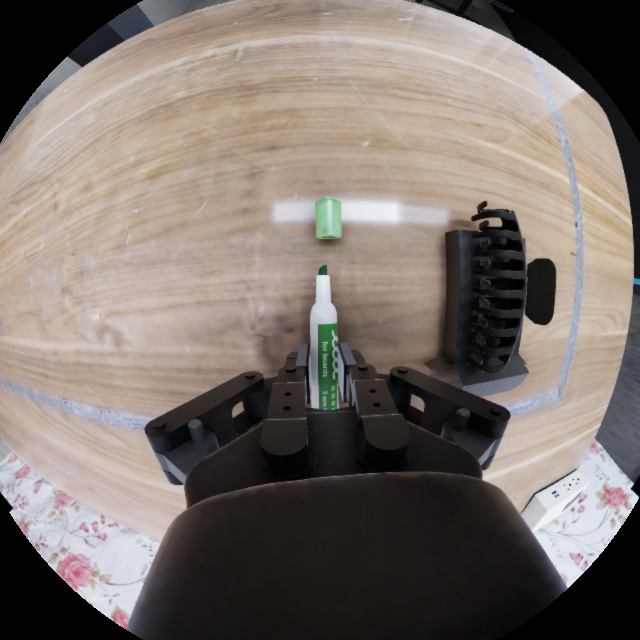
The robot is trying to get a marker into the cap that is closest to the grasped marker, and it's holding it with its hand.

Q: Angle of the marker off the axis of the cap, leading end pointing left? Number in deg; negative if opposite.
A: -0.1

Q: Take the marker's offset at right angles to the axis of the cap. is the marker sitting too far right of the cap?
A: no

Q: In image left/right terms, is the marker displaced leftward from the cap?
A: Yes

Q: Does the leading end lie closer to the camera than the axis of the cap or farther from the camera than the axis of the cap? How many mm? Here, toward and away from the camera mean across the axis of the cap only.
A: Unclear from this view: somewhere between 16.0 mm closer and 4.0 mm farther. I'd look again from closer, or from another side.
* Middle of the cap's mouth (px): (328, 237)
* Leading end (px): (324, 264)
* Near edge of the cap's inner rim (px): (329, 236)
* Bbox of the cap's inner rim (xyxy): [321, 236, 336, 238]
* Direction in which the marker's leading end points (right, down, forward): [-0.02, -1.00, -0.10]
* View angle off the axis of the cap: 82.3°

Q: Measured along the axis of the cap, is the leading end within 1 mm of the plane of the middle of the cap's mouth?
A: No
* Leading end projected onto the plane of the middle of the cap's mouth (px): (323, 235)
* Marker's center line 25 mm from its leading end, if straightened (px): (324, 305)
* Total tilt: 5.5°
